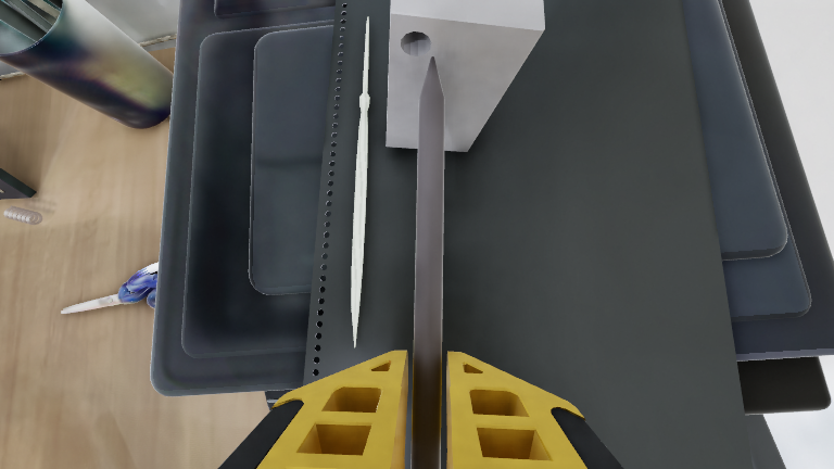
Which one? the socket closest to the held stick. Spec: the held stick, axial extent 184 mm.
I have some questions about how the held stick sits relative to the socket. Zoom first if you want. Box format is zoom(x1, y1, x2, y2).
zoom(370, 0, 540, 170)
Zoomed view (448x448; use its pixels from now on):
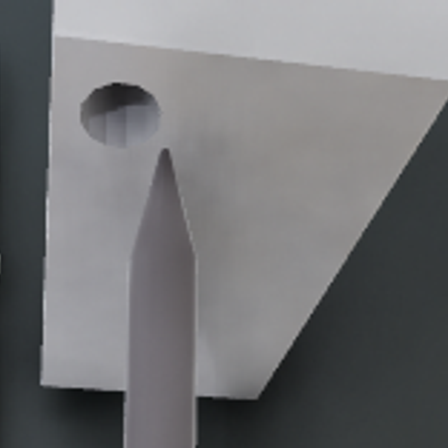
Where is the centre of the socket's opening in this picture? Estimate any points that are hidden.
(120, 116)
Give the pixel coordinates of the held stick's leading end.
(164, 148)
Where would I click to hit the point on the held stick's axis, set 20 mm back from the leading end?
(162, 304)
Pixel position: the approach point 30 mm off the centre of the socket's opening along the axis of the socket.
(116, 348)
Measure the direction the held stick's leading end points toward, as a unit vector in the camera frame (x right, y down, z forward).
[0.02, -0.99, 0.10]
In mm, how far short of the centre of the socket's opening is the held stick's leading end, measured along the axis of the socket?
2.1 mm
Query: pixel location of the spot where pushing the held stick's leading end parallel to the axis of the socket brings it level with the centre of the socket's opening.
(164, 133)
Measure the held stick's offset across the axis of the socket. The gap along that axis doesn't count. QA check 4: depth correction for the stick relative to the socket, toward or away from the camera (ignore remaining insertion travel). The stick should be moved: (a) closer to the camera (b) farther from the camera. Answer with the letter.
a
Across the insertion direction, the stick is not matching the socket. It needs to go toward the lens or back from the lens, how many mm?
Toward the lens, 2.6 mm.
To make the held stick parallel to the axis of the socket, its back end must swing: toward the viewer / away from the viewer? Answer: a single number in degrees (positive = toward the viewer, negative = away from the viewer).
4
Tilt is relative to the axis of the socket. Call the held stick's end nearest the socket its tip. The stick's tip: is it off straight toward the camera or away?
Toward, by 4°.
